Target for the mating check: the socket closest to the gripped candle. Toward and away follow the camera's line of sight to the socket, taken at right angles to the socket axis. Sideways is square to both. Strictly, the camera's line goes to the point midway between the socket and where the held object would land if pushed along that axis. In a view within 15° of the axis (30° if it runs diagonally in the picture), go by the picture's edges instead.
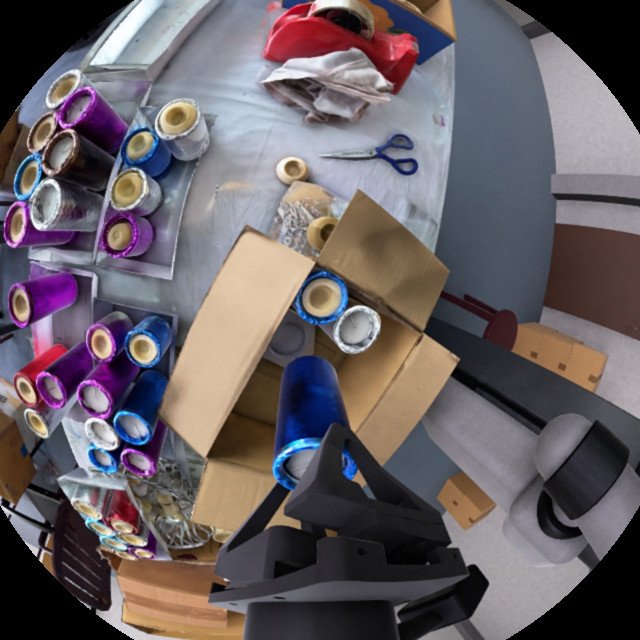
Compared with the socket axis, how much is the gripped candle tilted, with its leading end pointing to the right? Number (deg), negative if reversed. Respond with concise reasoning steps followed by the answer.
Leading end at (309, 379)
50 mm back along its center line: (311, 412)
If it were straight, that would be at (326, 409)
The difference has a component of 14.3 px to the left
At about 1.3 px/mm, that's 14.3 / 1.3 = 11.0 mm
Its tail end leans asin(11.0 / 50) = 13° that way, so its leading end points to the right
=> +13

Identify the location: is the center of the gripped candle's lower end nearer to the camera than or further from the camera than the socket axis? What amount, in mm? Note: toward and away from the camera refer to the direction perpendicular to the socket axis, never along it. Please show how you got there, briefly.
Leading end at (309, 379), socket at (288, 340)
Gap along the axis ≈ 107.0 mm
Pushed straight in, it lands at (288, 339)
Its miss has a component of 1.5 px nearer to the camera
Scale that way ≈ 0.7 px/mm
Offset = 1.5 / 0.7 = 2.1 mm
=> 2.1 mm nearer
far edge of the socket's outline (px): (296, 356)
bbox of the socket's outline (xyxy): [268, 321, 307, 359]
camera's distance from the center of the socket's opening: 33.5 cm
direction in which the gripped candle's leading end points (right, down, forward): [-0.07, -0.32, 0.95]
